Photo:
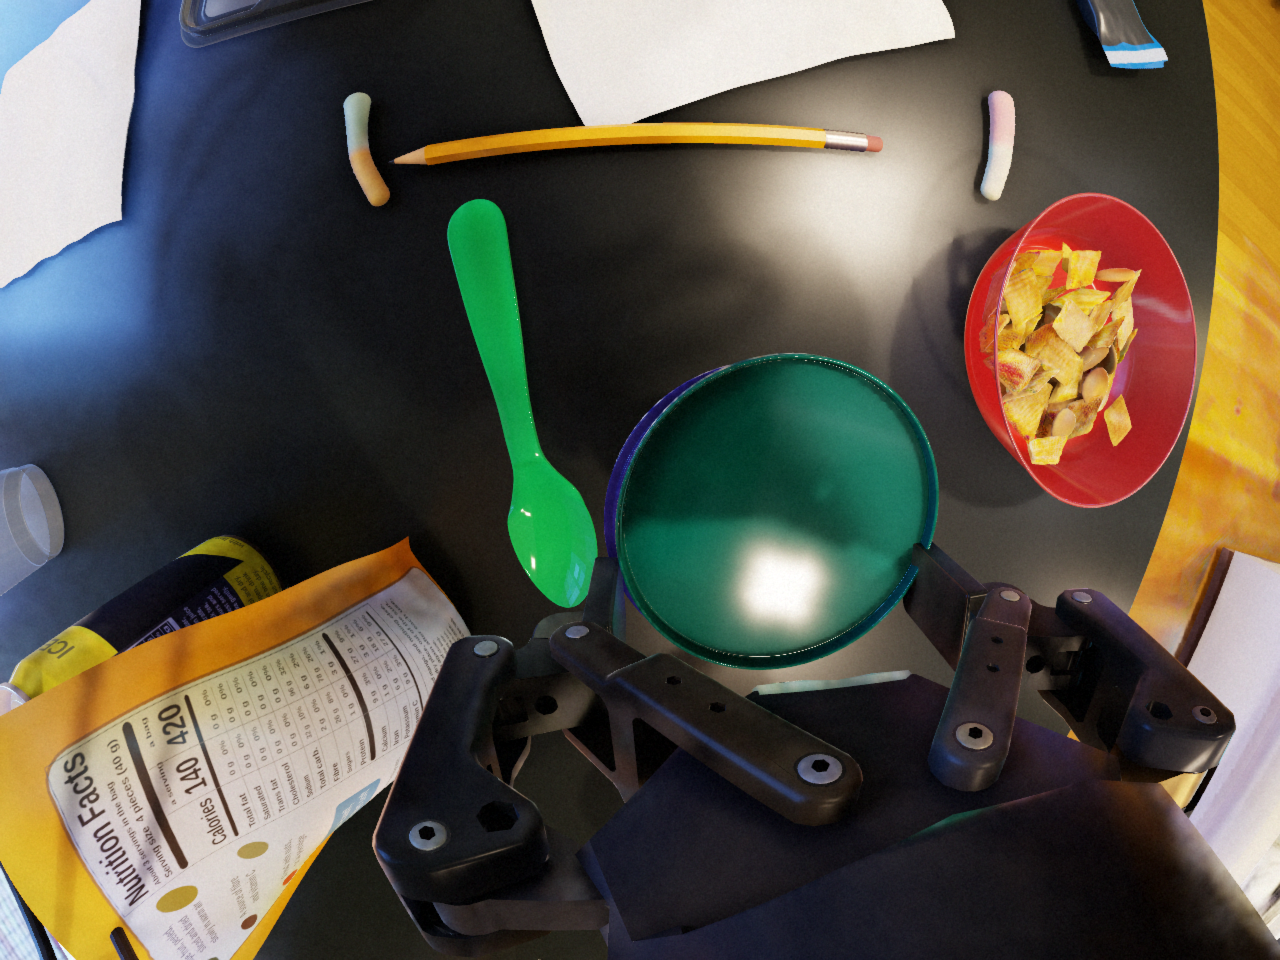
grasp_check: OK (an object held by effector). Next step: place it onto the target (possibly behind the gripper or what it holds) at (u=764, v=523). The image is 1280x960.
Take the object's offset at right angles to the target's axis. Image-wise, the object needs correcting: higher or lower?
Lower
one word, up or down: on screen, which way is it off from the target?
up
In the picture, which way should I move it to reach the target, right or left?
left
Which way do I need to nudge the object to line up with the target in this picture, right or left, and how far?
Left, 4.0 mm
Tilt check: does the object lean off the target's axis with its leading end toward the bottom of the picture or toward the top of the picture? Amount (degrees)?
up, 1°
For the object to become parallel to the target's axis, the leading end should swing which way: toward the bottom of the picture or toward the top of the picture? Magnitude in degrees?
down, 1°
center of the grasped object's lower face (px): (782, 518)
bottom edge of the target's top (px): (752, 659)
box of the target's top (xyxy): [605, 363, 908, 658]
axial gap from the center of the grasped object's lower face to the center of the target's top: 3.8 mm
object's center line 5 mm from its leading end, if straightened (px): (786, 524)
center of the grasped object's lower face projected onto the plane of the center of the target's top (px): (778, 513)
